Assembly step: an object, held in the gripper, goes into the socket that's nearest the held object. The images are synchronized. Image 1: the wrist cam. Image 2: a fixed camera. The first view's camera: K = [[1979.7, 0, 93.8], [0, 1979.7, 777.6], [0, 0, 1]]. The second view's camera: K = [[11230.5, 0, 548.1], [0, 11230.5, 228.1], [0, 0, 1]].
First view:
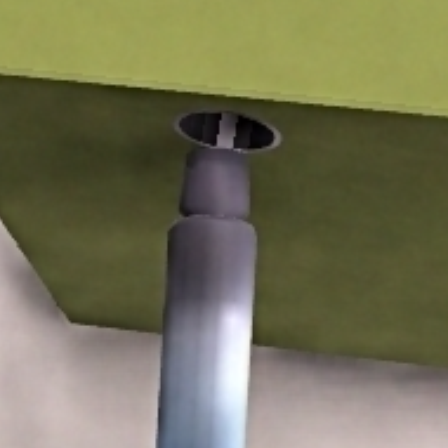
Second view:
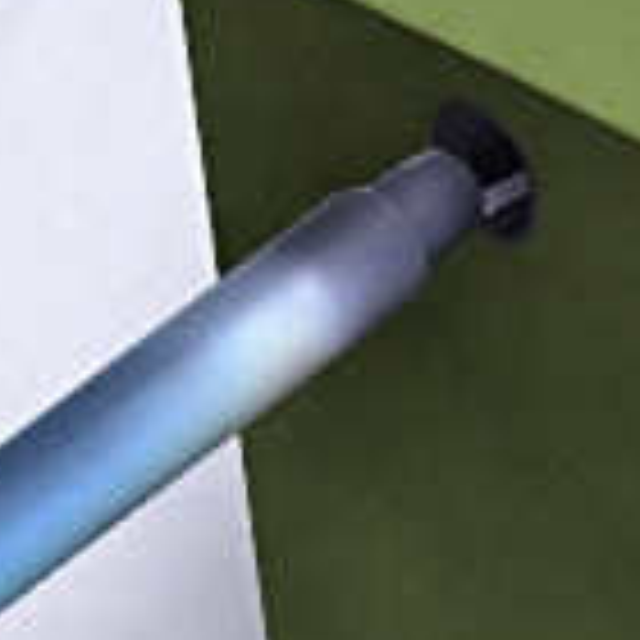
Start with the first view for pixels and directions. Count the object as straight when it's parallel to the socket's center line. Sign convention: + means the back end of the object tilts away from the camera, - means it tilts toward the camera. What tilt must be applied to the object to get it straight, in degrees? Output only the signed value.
-3.3
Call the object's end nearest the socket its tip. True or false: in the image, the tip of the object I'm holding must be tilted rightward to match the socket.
True
